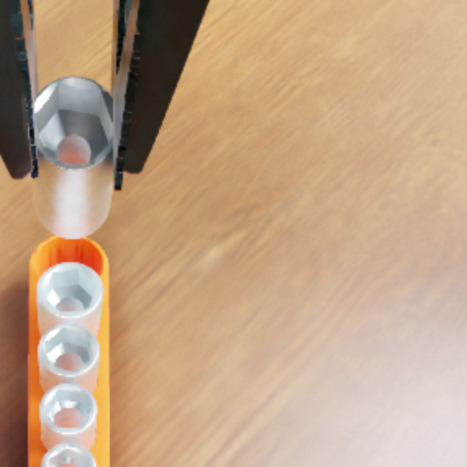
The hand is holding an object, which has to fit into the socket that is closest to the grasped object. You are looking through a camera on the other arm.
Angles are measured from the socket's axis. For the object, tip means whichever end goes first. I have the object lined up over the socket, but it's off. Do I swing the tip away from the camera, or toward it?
Toward the camera.

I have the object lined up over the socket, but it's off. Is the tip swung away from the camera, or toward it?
Away from the camera.
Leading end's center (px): (71, 200)
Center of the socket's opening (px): (68, 263)
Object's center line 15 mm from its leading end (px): (74, 147)
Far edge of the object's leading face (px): (72, 160)
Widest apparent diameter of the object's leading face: 80 px
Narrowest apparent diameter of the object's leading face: 77 px
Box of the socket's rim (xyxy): [35, 236, 102, 292]
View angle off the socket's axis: 43°
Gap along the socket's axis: 0.017 m
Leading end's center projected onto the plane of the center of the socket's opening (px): (70, 264)
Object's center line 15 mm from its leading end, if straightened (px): (72, 123)
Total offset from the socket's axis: 0.001 m
